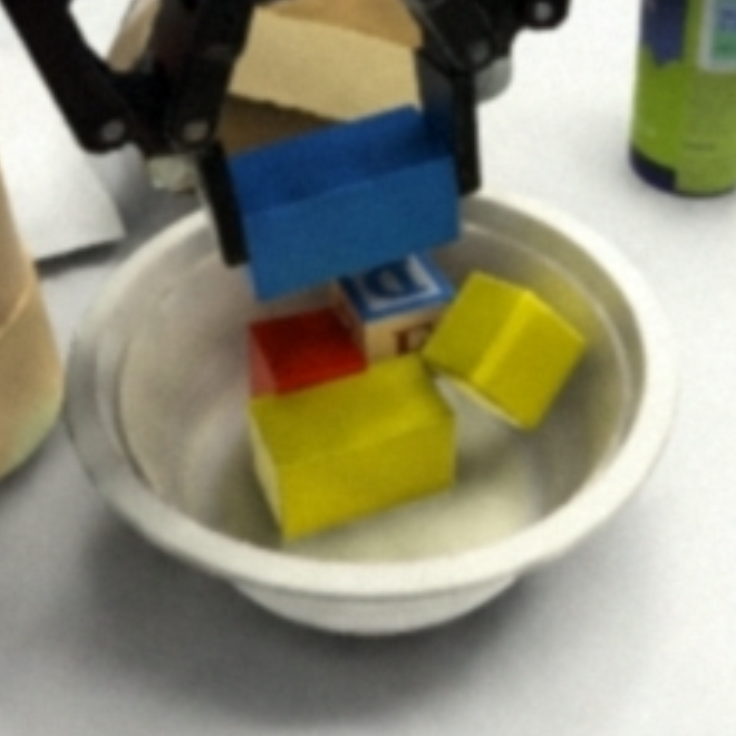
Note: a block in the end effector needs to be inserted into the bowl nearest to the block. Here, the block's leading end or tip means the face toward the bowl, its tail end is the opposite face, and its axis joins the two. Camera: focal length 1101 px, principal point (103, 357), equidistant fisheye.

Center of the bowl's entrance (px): (369, 338)

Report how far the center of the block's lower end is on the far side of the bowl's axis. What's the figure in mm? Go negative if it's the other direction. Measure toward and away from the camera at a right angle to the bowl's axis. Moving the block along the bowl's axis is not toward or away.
36.6
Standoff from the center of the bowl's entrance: 3.1 mm
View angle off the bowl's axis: 48.6°

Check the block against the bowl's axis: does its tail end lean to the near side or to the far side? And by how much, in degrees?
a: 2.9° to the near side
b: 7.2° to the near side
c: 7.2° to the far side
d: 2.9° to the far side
a

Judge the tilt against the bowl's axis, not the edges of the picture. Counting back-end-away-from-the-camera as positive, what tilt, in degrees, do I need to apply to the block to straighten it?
2.9 degrees

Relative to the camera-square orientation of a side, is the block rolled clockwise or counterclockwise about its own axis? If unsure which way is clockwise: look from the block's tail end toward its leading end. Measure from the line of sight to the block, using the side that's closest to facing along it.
Counterclockwise
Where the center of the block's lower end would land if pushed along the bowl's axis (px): (343, 251)

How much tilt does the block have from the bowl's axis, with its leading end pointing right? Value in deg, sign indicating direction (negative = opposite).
2.2
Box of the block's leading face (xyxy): [228, 185, 461, 305]
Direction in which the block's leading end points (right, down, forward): [0.23, 0.70, 0.68]
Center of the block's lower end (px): (343, 242)
